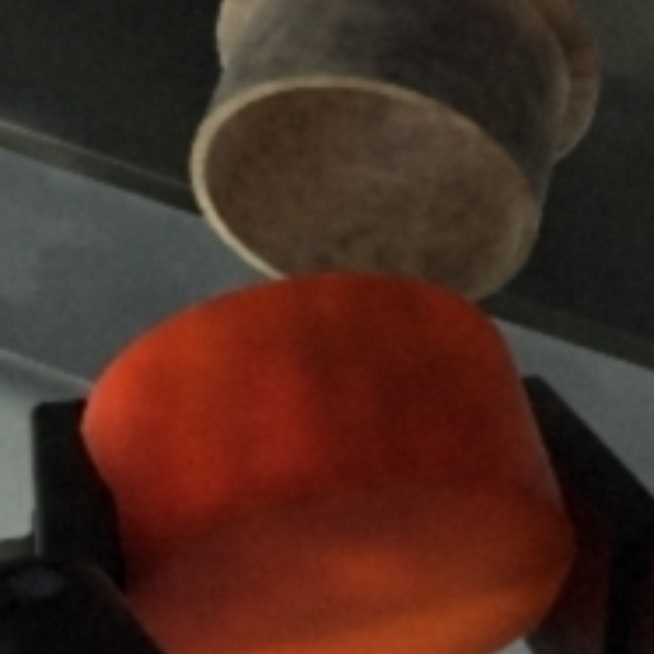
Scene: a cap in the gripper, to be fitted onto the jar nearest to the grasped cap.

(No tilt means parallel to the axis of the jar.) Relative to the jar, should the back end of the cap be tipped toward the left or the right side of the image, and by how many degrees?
Toward the left side, 24.5 degrees

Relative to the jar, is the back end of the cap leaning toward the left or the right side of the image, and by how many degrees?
Toward the right side, 24.5 degrees

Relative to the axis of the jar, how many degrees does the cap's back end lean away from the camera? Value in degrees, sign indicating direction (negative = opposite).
-4.8

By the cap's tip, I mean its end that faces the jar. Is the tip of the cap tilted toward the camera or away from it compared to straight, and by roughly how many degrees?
Away from the camera, 4.8°
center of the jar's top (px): (357, 204)
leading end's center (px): (295, 410)
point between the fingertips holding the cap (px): (282, 469)
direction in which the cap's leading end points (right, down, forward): [-0.10, -0.77, 0.63]
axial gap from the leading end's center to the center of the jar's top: 28 mm
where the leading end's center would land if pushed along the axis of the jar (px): (358, 205)
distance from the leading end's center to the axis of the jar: 0 mm
